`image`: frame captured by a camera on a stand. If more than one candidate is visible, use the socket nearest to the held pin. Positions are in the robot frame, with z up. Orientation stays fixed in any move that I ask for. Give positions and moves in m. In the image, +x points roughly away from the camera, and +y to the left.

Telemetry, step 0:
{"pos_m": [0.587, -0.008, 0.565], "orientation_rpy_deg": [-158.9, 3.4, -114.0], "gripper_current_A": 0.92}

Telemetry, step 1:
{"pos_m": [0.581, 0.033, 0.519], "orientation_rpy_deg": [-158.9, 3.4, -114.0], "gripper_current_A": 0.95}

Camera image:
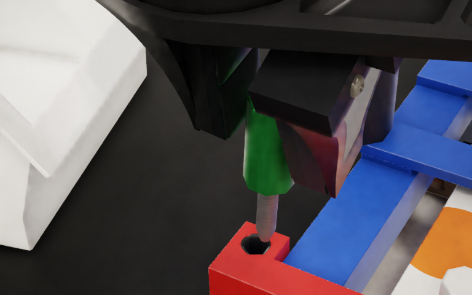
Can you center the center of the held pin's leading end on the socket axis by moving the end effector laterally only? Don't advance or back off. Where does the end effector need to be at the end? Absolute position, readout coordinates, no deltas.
[0.589, 0.036, 0.519]
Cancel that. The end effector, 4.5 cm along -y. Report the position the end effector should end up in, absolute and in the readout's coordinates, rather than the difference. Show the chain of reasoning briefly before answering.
Now at [0.581, 0.033, 0.519]
Move by [0.000, -0.045, 0.000]
x: 0.581 + 0.000 = 0.581
y: 0.033 - 0.045 = -0.012
z: 0.519 + 0.000 = 0.519
=> [0.581, -0.012, 0.519]
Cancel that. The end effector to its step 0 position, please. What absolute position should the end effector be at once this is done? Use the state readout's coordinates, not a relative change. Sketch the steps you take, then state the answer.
Now at [0.581, 0.033, 0.519]
Move by [0.006, -0.041, 0.046]
x: 0.581 + 0.006 = 0.587
y: 0.033 - 0.041 = -0.008
z: 0.519 + 0.046 = 0.565
=> [0.587, -0.008, 0.565]
